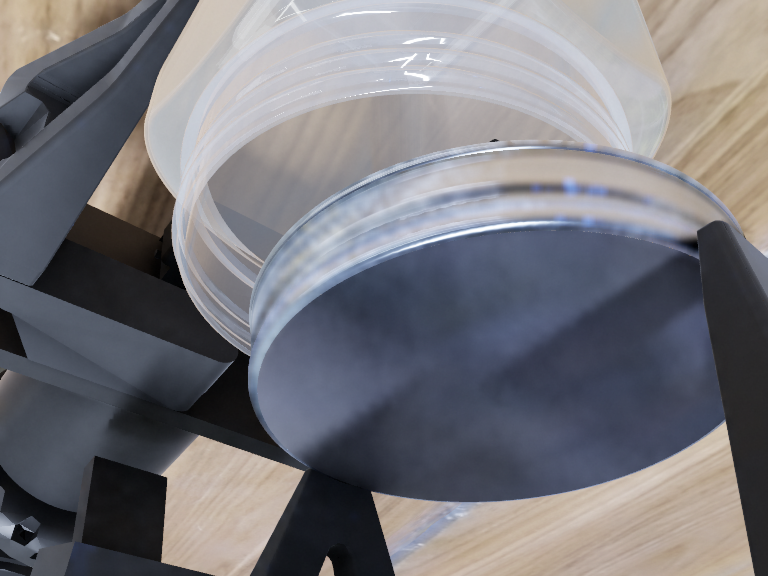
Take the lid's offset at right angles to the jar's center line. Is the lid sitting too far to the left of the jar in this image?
No

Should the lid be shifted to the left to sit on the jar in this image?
Yes

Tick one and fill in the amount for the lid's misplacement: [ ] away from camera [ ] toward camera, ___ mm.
Away from camera, 10.8 mm

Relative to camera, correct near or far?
Near
